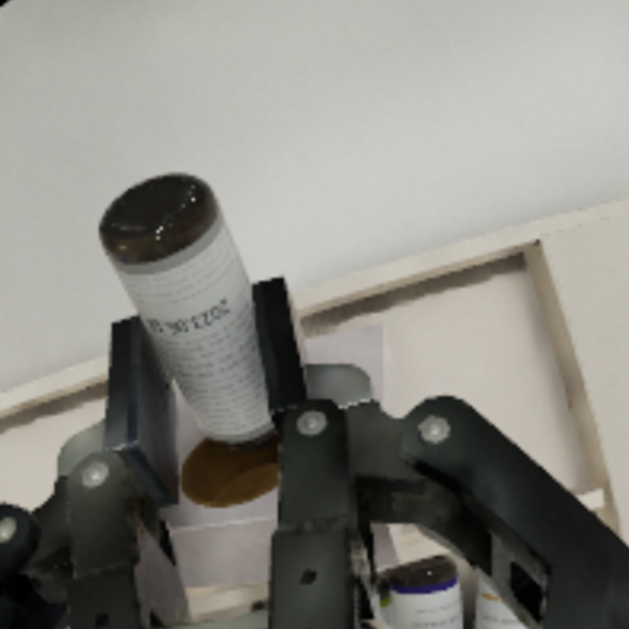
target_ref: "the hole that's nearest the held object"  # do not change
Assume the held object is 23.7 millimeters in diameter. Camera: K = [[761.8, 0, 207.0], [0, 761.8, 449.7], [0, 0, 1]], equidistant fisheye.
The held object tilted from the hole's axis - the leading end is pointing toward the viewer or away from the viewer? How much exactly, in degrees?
Away, 13 deg

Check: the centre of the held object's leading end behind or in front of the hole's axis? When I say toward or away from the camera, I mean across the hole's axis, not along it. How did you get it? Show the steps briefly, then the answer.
Leading end at (253,425), hole at (239,460)
Gap along the axis ≈ 5.8 mm
Pushed straight in, it lands at (261,442)
Its miss has a component of 6.6 px away from the viewer
Scale that way ≈ 2.43 px/mm
Offset = 6.6 / 2.43 = 2.7 mm
So: Behind

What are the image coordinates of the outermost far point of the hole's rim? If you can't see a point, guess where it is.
(226,429)

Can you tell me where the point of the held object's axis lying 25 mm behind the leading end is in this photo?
(223,358)

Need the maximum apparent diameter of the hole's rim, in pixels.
117 px

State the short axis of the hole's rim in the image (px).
71 px

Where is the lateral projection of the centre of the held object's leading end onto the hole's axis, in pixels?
(231,443)
